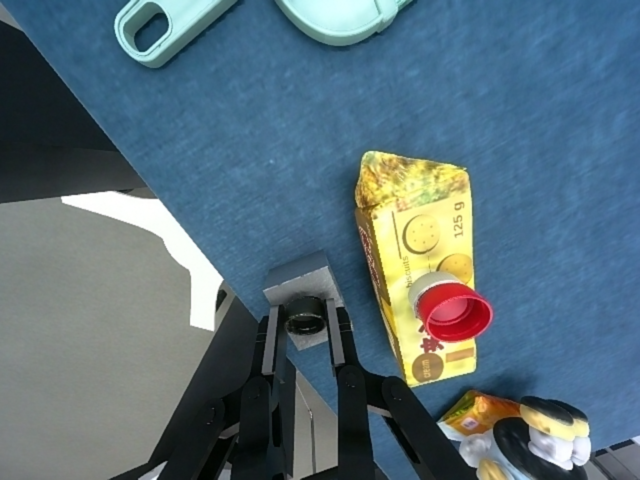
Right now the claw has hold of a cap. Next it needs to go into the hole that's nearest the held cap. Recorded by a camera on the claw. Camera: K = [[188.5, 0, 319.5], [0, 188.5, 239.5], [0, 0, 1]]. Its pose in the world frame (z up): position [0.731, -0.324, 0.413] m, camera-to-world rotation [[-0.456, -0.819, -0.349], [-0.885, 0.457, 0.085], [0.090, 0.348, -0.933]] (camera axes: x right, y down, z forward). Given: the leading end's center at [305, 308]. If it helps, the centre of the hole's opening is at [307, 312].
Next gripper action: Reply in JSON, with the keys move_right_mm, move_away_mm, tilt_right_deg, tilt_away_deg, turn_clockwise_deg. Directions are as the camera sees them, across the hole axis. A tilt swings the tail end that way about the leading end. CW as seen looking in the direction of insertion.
{"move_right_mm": 2.0, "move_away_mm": 8.6, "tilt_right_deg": 0, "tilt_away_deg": -19, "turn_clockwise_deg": 0}
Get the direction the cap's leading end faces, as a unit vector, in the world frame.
[0.28, -0.15, -0.95]
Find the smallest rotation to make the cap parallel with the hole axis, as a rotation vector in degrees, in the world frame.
[9, 17, 0]
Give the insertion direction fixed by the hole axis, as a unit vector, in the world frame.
[0.00, 0.00, -1.00]
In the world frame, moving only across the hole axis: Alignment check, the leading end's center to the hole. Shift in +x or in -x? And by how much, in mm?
8.5 mm -x
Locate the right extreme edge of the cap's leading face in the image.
[324, 307]
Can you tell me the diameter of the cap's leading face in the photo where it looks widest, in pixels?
40
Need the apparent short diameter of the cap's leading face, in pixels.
22
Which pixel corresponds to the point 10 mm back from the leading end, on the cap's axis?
[305, 322]
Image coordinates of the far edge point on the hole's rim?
[308, 327]
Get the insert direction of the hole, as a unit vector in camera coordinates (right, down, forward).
[-0.09, -0.35, 0.93]
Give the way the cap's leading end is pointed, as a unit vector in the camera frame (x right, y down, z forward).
[-0.08, -0.63, 0.77]
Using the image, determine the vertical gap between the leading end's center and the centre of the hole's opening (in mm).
5.8
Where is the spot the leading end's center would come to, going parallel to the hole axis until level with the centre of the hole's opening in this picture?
[304, 302]
